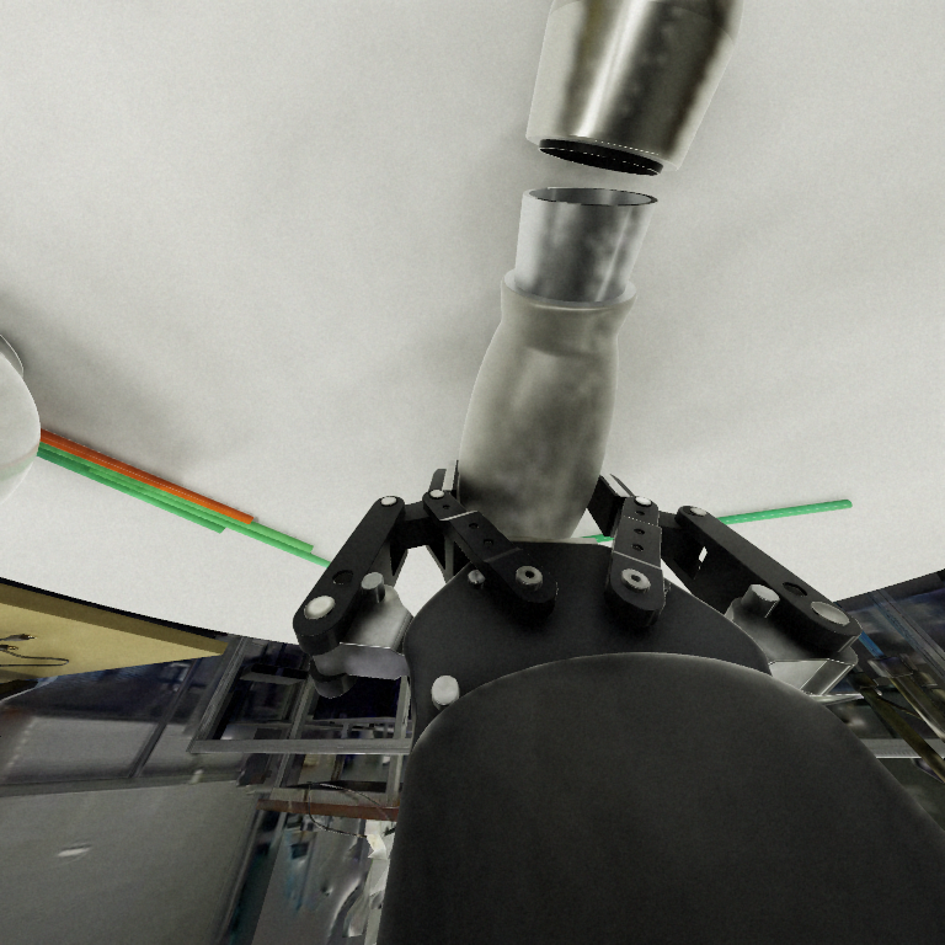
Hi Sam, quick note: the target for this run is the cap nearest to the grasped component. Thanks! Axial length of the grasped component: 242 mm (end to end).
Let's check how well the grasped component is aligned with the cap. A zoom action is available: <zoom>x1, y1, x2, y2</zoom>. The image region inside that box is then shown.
<zoom>390, 80, 880, 570</zoom>
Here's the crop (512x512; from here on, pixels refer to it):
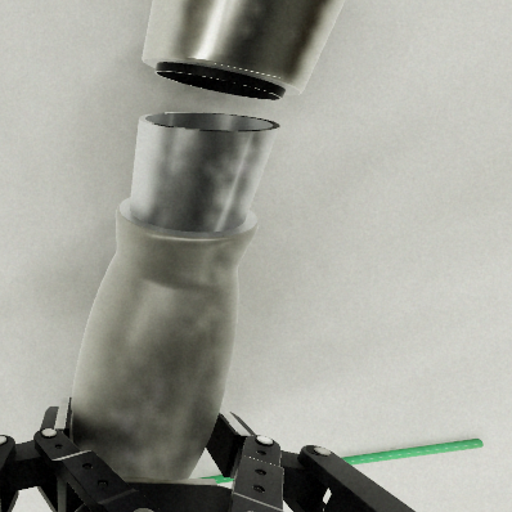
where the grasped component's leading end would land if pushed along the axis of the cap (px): (221, 76)
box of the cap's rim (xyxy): [156, 71, 280, 99]
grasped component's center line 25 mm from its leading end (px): (180, 235)
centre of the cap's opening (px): (216, 86)
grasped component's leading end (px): (207, 120)
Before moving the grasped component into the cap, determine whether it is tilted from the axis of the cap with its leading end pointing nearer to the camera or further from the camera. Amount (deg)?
6° nearer
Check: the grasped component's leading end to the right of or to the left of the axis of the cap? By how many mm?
0.3 mm right
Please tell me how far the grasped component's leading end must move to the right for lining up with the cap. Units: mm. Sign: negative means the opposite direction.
-0.3
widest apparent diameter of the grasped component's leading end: 141 px
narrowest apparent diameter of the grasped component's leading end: 18 px
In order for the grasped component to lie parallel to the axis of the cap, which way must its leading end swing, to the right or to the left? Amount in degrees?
7° right
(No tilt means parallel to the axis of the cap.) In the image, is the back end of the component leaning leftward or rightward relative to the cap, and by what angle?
Rightward, 7°
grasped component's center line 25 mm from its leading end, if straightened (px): (170, 236)
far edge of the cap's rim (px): (215, 91)
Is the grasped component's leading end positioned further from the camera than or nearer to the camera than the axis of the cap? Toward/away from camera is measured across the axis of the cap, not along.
nearer
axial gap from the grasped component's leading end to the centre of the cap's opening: 7.0 mm
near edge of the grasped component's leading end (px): (204, 130)
